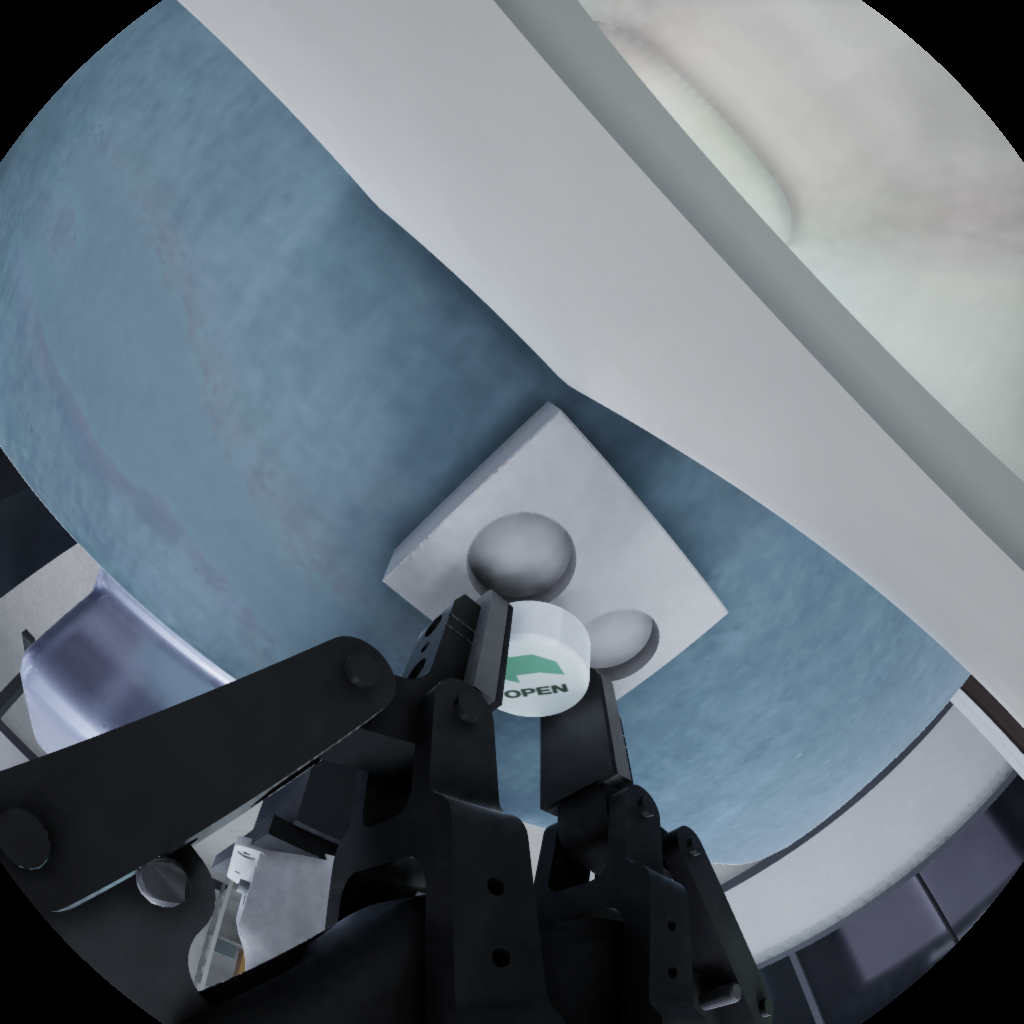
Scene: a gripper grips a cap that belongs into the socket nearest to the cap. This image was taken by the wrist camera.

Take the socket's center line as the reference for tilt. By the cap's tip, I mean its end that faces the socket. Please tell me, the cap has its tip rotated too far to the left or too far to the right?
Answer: Too far to the right.
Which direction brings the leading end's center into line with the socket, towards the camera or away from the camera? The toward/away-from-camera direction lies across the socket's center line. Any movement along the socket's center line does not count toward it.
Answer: Towards
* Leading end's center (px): [532, 645]
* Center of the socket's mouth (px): [522, 564]
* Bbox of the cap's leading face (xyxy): [476, 600, 590, 683]
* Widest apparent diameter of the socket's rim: 111 px
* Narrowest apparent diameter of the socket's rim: 97 px
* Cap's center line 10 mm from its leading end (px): [528, 671]
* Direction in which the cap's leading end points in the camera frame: [0.14, -0.42, 0.90]
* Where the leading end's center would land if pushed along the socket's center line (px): [523, 596]
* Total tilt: 13°
